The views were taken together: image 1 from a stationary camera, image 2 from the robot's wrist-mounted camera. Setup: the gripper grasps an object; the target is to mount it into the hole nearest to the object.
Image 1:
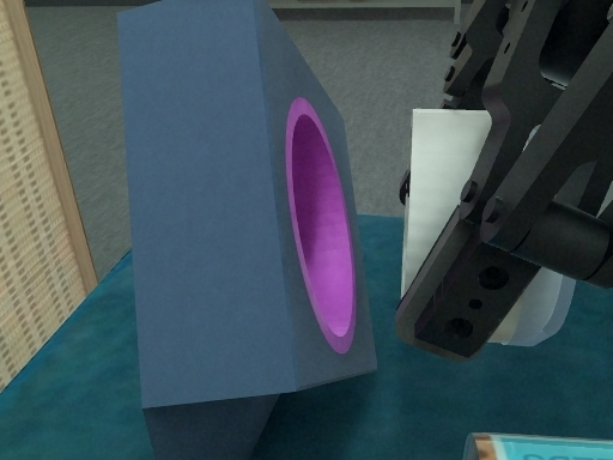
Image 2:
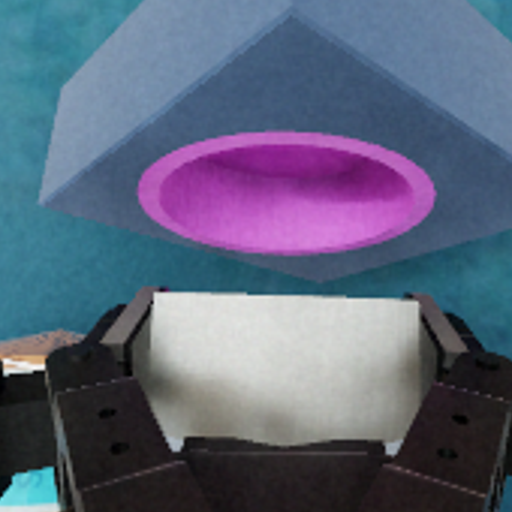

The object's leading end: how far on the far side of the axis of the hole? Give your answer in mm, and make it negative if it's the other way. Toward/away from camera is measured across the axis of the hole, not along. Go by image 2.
4.1

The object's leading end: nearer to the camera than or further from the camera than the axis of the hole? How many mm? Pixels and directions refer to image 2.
4.1 mm further

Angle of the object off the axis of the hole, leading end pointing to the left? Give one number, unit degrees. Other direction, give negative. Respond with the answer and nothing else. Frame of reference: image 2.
-1.1

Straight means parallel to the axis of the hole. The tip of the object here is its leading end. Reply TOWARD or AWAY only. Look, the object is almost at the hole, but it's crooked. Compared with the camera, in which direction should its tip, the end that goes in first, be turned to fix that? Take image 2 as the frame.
AWAY

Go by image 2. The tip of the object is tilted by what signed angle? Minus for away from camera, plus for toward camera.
+14.0°
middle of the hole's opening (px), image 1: [326, 224]
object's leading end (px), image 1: [406, 222]
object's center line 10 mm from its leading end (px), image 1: [441, 224]
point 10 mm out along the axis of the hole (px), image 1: [359, 219]
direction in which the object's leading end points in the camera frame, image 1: [-0.99, -0.05, 0.13]
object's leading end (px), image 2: [287, 297]
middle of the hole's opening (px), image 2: [287, 207]
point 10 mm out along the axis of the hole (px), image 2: [286, 243]
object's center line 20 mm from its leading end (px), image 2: [284, 380]
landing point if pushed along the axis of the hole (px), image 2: [288, 213]
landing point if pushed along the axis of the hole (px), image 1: [329, 235]
